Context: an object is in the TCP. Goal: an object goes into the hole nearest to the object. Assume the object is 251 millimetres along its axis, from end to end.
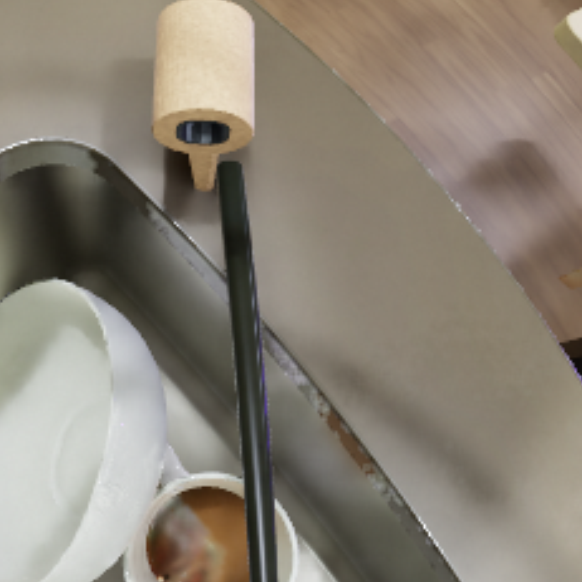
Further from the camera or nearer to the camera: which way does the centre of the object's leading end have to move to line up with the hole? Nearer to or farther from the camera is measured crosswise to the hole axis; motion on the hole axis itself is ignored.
Nearer
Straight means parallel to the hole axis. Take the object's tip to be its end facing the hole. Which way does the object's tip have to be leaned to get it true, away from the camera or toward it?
Toward
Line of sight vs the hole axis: 60°
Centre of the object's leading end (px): (228, 166)
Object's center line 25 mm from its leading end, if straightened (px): (227, 240)
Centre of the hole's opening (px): (202, 132)
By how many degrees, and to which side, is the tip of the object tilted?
5° to the left
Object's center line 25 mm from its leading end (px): (236, 231)
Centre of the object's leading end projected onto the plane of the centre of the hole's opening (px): (229, 147)
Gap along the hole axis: 7.0 mm
